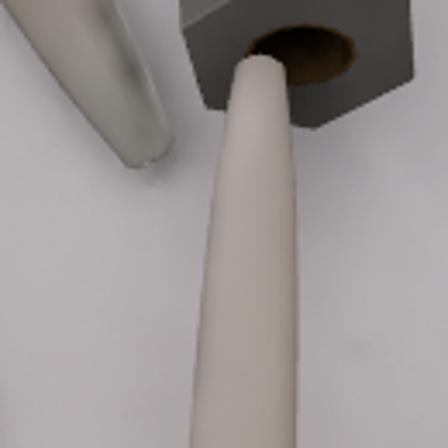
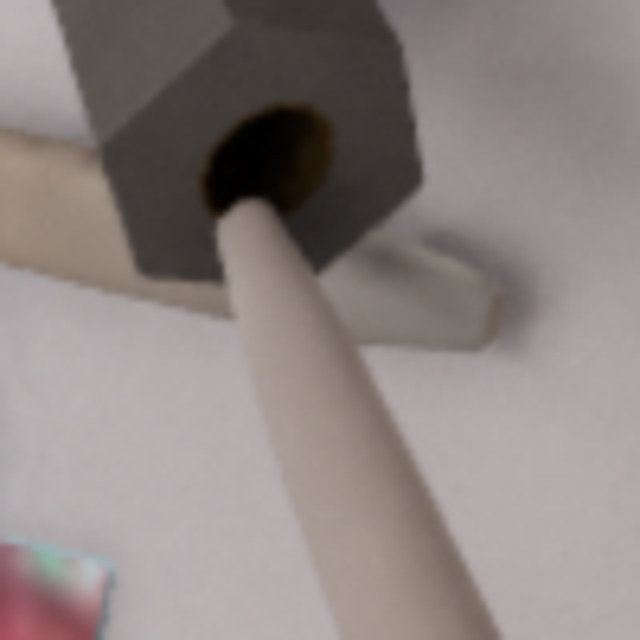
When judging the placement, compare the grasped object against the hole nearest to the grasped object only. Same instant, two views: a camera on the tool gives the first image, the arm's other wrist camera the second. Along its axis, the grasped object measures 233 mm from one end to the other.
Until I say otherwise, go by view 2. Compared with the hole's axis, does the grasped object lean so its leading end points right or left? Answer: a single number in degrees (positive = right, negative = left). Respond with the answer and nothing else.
0

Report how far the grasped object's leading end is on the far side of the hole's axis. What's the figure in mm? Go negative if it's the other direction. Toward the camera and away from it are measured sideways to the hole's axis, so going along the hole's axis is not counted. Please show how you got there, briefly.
View 2: leading end at [241, 217], hole at [267, 166]
View 1: leading end at [260, 62], hole at [301, 55]
Let g be the gap along the axis, d the offset away from view 2's camera, and s the offset to the right in view 2
s ≈ -4.8 mm
In view 2 it looks 3.9 mm out along the axis: 0.64 g + 0.76 d + 0.01 s = 3.9
In view 1 it looks -6.2 mm across the axis (right is positive): -0.75 d + 0.66 s = -6.2
Solving: g = 1.4 mm, d = 4.0 mm
Answer: 4.0

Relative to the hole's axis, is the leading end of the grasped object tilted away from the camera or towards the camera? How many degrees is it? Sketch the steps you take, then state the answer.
Leading end at [241, 217]
30 mm back along its center line: [328, 423]
If it were straight, that would be at [318, 406]
The difference has a component of 20.9 px away from the camera
At about 6.87 px/mm, that's 20.9 / 6.87 = 3.0 mm
Its tail end leans asin(3.0 / 30) = 6° that way, so its leading end points towards the camera
Answer: towards, 6°

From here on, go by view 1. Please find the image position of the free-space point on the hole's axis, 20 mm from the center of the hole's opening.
[306, 164]

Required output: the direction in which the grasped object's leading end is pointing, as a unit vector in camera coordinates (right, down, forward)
[0.06, -0.95, 0.32]

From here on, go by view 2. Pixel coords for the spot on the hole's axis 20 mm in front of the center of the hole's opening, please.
[319, 285]

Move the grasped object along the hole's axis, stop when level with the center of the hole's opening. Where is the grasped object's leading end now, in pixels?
[238, 210]

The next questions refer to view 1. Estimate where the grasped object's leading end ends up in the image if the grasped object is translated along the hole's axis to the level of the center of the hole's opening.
[260, 55]

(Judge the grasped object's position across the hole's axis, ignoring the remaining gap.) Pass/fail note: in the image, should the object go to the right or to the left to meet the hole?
To the right

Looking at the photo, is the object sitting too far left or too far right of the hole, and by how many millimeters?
Too far left, 6.2 mm
